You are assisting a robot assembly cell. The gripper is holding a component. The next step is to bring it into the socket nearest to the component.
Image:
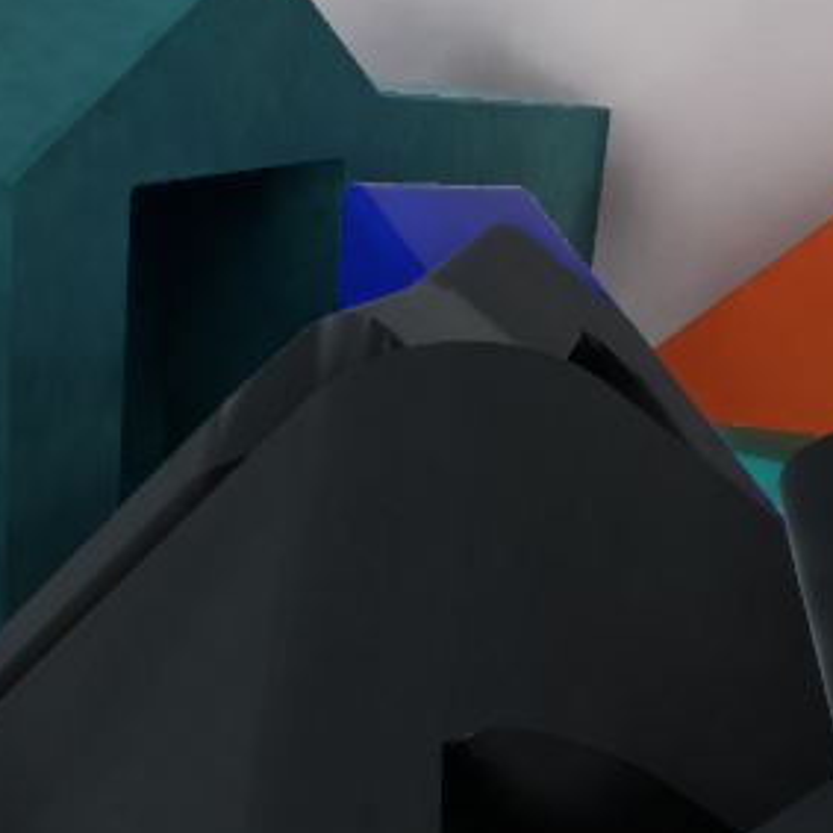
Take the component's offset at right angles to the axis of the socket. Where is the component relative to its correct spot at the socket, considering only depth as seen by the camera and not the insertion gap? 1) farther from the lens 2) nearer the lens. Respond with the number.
1
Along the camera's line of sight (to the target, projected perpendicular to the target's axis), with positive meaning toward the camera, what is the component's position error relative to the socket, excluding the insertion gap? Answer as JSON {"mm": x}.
{"mm": -10.8}
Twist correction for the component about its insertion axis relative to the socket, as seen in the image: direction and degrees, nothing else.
counterclockwise 5°
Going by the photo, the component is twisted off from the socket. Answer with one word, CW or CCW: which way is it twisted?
CW
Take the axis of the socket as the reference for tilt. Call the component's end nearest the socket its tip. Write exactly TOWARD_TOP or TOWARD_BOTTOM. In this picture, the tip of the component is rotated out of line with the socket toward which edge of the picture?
TOWARD_BOTTOM
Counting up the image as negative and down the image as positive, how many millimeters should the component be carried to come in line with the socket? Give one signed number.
+3.0 mm
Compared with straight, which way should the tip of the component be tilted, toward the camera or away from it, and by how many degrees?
Toward the camera, 5°
